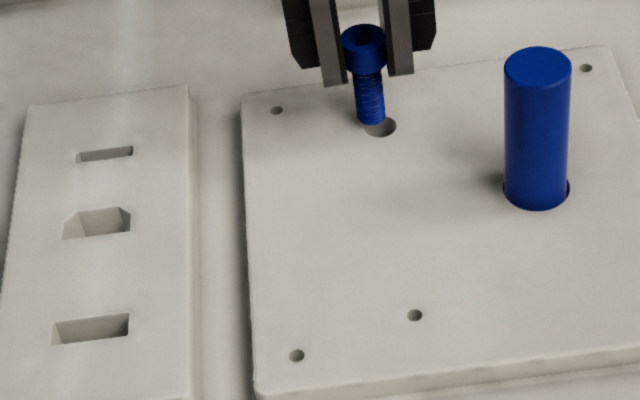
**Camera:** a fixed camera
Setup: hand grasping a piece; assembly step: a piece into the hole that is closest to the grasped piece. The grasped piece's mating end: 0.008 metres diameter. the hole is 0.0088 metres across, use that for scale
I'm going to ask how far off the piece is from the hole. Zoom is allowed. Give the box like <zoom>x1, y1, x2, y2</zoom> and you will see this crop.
<zoom>290, 40, 430, 180</zoom>
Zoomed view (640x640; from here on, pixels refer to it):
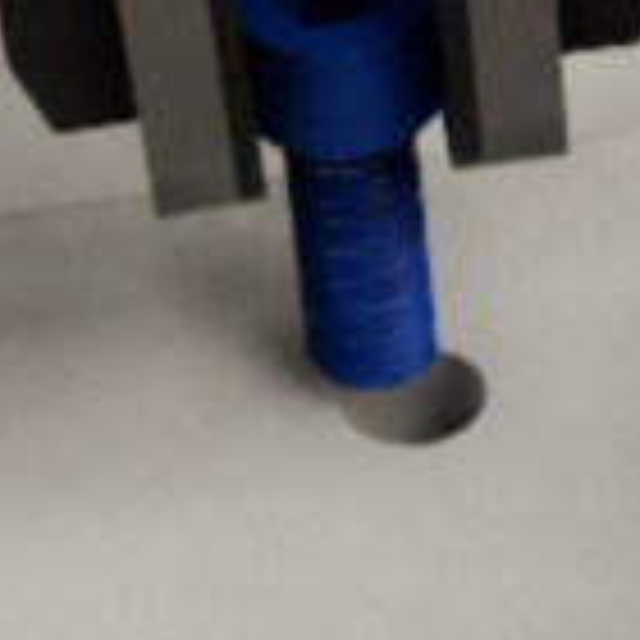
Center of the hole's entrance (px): (412, 395)
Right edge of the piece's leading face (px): (438, 343)
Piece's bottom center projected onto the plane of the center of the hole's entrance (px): (374, 369)
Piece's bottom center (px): (372, 350)
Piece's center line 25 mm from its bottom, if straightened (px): (338, 32)
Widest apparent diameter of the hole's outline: 144 px
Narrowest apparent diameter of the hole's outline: 94 px
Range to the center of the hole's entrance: 34.7 cm
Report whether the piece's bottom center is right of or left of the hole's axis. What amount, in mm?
Left, 2 mm
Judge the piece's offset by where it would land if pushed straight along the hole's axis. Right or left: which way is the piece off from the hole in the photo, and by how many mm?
Left, 2 mm
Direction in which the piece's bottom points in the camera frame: [0.11, 0.71, 0.70]
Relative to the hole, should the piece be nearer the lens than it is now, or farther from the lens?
Nearer
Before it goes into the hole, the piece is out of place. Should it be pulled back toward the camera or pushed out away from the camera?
Pulled back
